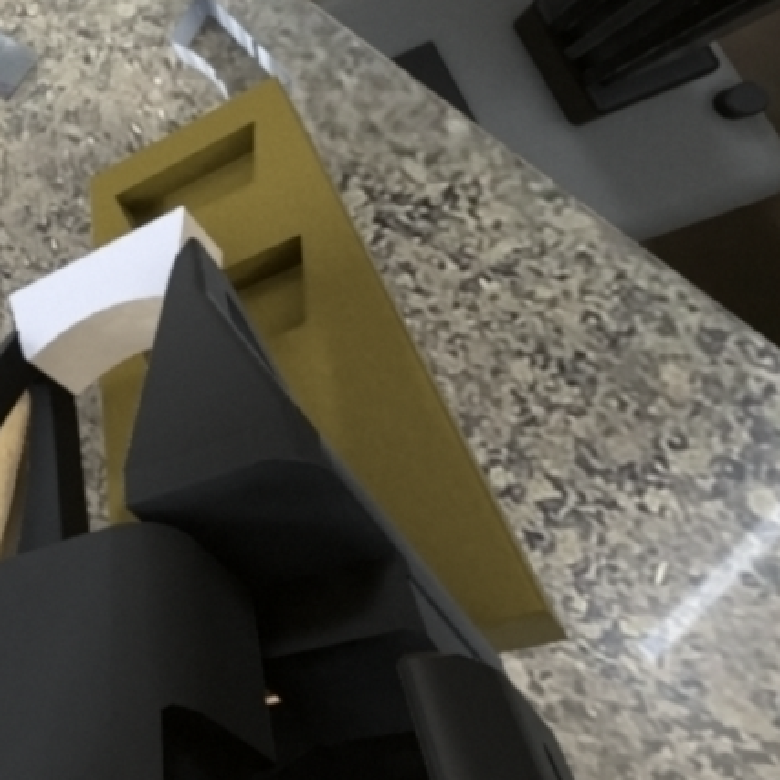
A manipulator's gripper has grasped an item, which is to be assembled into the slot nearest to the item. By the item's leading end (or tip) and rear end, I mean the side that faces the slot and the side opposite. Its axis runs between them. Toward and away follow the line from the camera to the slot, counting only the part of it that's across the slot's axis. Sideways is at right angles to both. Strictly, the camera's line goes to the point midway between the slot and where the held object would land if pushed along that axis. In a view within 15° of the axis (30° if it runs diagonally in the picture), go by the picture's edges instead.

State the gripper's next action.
Shift the item 16.3 mm to the right and 3.1 mm further from the camera. Then guide it straight in.

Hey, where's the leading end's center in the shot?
[138, 328]

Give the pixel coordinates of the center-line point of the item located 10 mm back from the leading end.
[114, 307]

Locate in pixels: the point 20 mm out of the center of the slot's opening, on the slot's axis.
[178, 270]

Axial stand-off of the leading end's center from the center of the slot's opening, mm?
19.2 mm

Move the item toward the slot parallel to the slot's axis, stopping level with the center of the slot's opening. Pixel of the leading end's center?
[179, 366]

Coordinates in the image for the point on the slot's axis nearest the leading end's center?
[180, 272]

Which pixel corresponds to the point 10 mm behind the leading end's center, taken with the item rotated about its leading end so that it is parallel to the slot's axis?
[114, 306]
